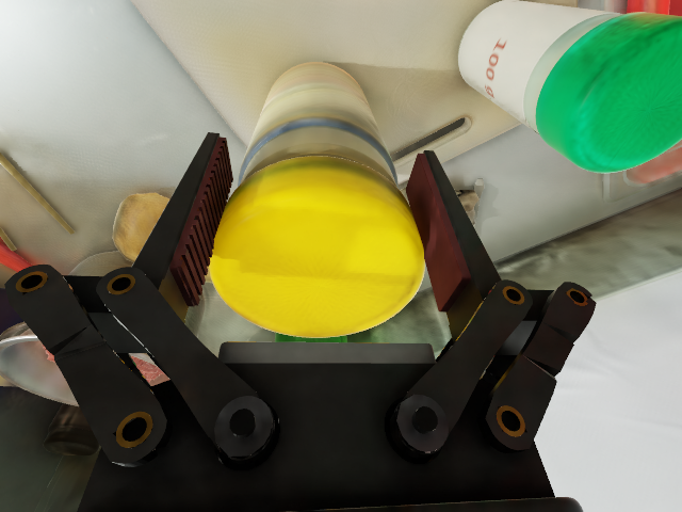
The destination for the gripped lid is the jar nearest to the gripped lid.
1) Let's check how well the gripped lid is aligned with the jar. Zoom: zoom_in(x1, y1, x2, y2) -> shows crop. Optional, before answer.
zoom_in(140, 60, 460, 380)
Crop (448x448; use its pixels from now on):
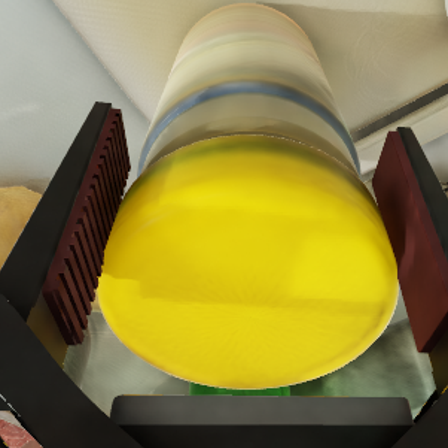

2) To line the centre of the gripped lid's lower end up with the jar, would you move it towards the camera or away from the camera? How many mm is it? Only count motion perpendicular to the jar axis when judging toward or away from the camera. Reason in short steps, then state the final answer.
Leading end at [251, 255], jar at [252, 237]
Gap along the axis ≈ 9.0 mm
Pushed straight on, it lands at [251, 240]
Its miss has a component of 2.7 px away from the camera
Scale that way ≈ 2.21 px/mm
Offset = 2.7 / 2.21 = 1.2 mm
So: 1.2 mm towards

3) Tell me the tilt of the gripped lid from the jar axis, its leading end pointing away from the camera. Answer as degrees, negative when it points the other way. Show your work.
Leading end at [251, 255]
20 mm back along its center line: [251, 298]
If it were straight, that would be at [252, 295]
The difference has a component of 3.4 px away from the camera
At about 2.27 px/mm, that's 3.4 / 2.27 = 1.5 mm
Its rear end leans asin(1.5 / 20) = 4° that way, so its leading end points towards the camera
So: -4

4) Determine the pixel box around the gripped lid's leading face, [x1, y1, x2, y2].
[114, 133, 383, 335]

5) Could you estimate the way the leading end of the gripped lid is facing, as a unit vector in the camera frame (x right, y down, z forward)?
[-0.05, -0.71, 0.70]

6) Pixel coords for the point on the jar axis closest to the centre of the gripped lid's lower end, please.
[252, 252]
